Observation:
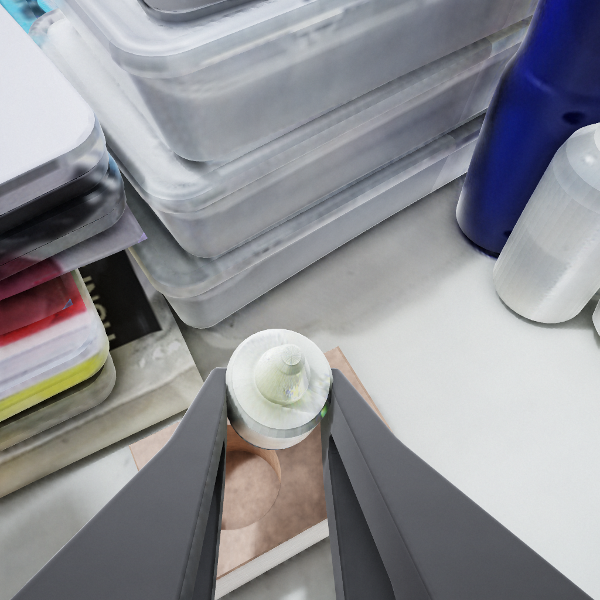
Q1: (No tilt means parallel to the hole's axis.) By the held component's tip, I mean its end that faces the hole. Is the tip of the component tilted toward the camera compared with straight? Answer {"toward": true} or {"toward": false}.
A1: {"toward": false}
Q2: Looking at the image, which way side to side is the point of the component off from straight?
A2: Left
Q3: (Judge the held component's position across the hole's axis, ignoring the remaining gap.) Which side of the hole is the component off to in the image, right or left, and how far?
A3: Right, 14 mm
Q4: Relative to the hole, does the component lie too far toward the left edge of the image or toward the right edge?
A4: It lies too far toward the right edge.
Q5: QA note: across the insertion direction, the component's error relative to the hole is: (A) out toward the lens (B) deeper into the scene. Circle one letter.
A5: B
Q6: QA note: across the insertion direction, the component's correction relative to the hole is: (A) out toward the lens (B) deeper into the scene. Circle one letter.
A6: A
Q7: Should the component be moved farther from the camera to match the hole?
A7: No
